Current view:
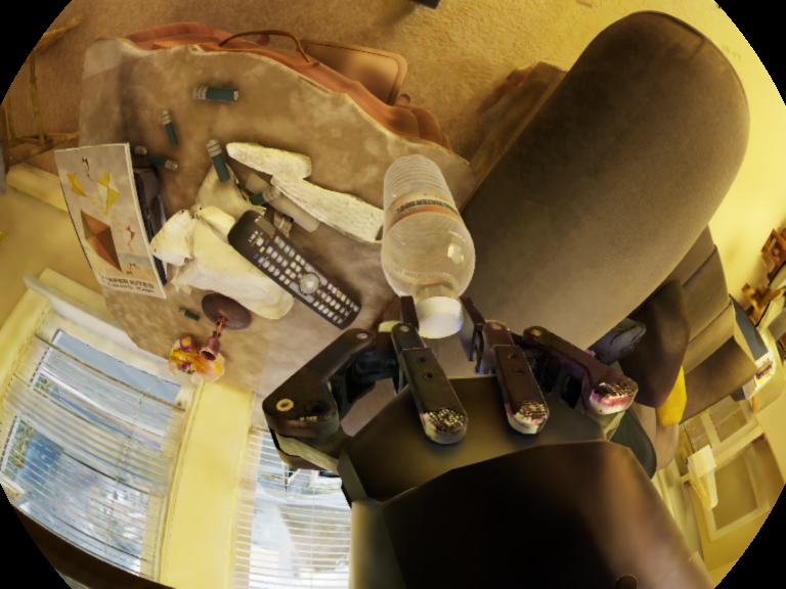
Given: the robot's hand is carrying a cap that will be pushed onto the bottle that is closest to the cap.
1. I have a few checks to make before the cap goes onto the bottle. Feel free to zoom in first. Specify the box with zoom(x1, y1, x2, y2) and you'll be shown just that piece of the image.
zoom(380, 250, 490, 360)
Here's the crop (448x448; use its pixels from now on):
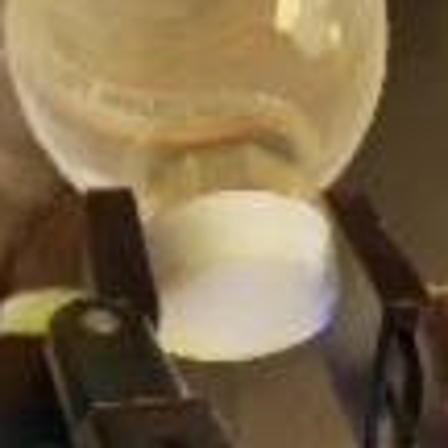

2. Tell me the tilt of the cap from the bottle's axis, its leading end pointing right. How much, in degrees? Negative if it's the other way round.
2

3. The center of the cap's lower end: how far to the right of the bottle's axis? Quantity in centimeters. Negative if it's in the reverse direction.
-0.06

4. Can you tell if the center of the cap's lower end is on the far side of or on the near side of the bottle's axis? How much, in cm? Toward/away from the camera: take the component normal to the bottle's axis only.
near side, 0.16 cm

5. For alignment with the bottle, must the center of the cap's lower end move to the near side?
no

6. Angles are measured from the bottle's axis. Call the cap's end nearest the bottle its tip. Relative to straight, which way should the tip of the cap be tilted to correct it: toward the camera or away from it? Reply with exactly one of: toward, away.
away

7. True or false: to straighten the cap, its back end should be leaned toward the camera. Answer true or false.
true
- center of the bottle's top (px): [232, 236]
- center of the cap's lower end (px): [230, 248]
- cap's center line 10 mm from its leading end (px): [237, 311]
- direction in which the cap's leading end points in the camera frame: [-0.02, -0.82, 0.57]
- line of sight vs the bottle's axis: 48°
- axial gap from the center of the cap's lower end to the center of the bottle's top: 0.36 cm
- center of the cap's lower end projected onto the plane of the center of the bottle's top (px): [227, 229]
